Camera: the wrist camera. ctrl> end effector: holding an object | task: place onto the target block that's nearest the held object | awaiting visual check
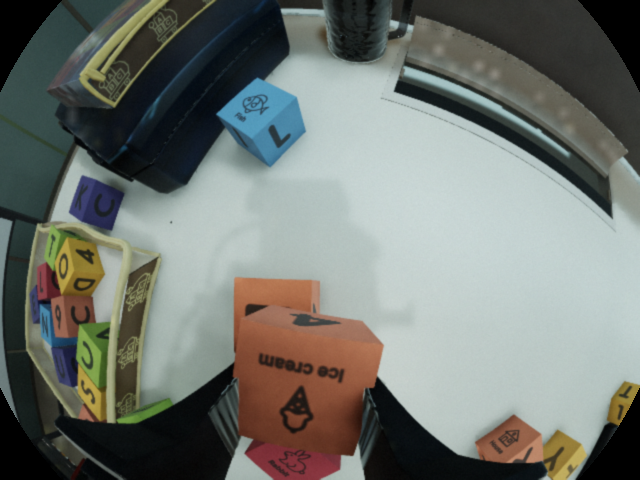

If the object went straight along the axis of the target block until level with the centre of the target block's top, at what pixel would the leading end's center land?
(312,350)

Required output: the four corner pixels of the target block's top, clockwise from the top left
(233,276), (311,279), (311,361), (233,353)

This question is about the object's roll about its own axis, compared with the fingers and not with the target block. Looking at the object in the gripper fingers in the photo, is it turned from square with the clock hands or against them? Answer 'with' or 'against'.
with

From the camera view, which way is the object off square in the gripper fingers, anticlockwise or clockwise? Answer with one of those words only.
clockwise

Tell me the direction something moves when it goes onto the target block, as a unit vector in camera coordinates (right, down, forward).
[0.10, 0.18, 0.98]

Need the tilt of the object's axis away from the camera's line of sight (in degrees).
19

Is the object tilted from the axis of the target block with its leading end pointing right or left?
Left

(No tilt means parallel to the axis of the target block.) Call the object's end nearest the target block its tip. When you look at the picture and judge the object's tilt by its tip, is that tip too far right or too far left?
The tip is too far left.

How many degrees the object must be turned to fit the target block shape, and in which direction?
10° counterclockwise

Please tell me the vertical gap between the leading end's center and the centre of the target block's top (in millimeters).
12.6

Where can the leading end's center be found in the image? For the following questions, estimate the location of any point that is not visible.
(308,356)

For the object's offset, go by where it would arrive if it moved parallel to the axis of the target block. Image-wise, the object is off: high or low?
Low

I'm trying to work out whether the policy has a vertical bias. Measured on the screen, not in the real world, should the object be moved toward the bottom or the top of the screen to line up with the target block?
Top

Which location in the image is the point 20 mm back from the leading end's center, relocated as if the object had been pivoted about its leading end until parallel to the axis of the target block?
(302,368)

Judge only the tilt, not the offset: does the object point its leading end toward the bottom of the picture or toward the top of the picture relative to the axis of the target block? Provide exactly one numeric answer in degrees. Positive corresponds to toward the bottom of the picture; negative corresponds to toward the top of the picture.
-1

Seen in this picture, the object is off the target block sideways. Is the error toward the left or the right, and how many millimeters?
Toward the right, 25.1 mm

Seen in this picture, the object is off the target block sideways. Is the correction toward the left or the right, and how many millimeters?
Toward the left, 25.1 mm

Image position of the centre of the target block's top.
(270,319)
